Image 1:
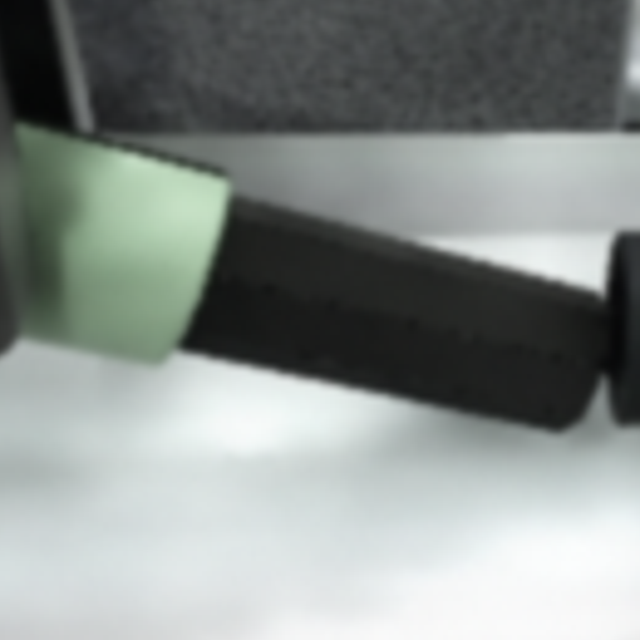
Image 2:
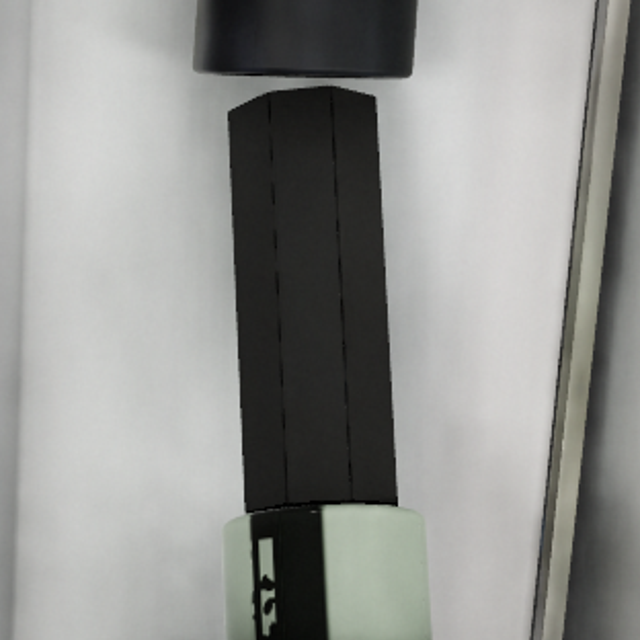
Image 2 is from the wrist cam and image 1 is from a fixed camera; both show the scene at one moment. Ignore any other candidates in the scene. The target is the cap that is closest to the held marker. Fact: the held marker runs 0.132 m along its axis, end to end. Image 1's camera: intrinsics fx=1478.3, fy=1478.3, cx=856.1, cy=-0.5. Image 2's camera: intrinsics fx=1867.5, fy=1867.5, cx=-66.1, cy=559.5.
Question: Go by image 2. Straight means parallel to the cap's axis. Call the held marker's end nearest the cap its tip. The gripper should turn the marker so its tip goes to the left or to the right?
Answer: So the tip goes to the right.

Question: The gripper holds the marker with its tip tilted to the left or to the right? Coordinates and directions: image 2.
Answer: The tip is tilted to the left.

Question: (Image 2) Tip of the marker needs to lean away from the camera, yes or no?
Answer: No

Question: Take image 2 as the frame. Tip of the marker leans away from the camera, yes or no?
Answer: Yes

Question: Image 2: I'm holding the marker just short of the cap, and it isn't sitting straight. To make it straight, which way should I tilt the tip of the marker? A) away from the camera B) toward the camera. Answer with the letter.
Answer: B

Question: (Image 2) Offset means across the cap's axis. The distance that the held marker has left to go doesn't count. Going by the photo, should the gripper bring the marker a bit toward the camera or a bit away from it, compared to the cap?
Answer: A bit toward the camera, 3.3 mm.

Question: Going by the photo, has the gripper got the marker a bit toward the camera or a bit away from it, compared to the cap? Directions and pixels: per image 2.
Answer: A bit away from the camera, 3.3 mm.
